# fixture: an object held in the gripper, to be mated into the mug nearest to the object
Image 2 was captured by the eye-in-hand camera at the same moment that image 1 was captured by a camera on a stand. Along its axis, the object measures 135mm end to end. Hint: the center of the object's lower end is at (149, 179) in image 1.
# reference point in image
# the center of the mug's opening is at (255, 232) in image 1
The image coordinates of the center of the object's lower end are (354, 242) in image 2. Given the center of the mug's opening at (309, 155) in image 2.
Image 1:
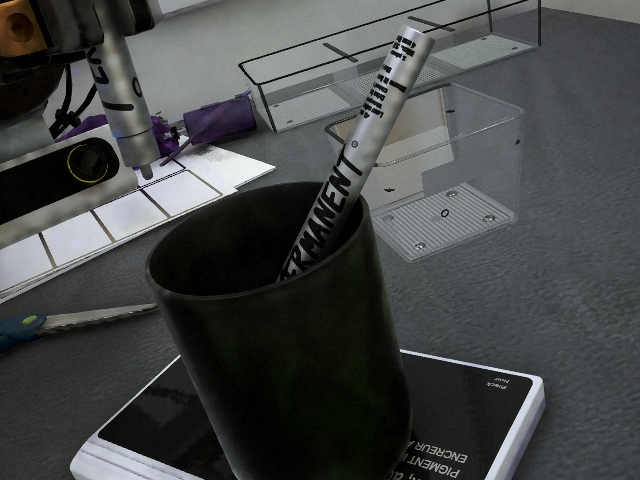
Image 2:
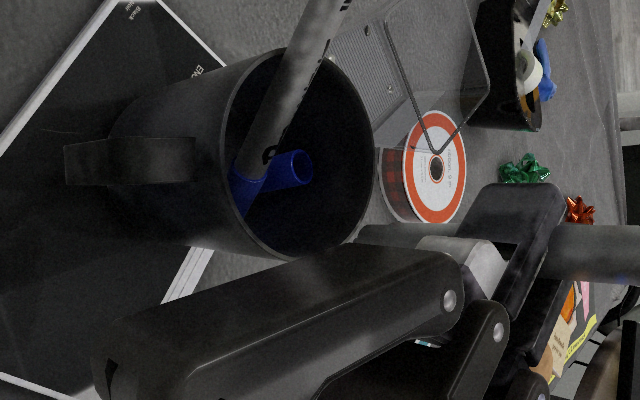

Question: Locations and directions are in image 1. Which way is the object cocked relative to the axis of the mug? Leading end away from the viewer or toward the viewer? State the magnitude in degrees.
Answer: Toward, 3°
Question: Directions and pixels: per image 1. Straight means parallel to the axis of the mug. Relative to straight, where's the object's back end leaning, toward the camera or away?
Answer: It's leaning away from the camera.
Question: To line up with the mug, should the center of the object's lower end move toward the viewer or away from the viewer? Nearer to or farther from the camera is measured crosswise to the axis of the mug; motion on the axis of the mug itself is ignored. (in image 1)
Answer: Toward
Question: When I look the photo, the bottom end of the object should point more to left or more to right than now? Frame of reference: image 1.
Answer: right
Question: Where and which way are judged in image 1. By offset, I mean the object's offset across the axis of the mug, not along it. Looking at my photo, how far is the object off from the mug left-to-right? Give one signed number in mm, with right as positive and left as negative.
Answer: -29 mm
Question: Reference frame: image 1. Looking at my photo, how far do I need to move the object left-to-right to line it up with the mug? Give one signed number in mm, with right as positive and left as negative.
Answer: +29 mm
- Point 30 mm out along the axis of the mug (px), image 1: (230, 155)
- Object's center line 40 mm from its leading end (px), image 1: (111, 66)
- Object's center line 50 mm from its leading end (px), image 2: (485, 248)
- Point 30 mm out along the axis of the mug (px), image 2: (369, 151)
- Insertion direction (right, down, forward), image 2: [-0.71, 0.00, 0.70]
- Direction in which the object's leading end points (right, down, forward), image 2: [-0.66, 0.03, 0.75]
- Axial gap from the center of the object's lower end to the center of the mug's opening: 27 mm
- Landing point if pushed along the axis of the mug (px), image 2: (300, 238)
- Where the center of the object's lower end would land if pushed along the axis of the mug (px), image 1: (174, 244)
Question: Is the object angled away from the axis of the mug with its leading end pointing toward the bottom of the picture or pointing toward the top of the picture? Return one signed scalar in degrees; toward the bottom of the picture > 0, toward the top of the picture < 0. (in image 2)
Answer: +2
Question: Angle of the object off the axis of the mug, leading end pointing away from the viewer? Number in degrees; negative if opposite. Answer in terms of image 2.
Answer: +4
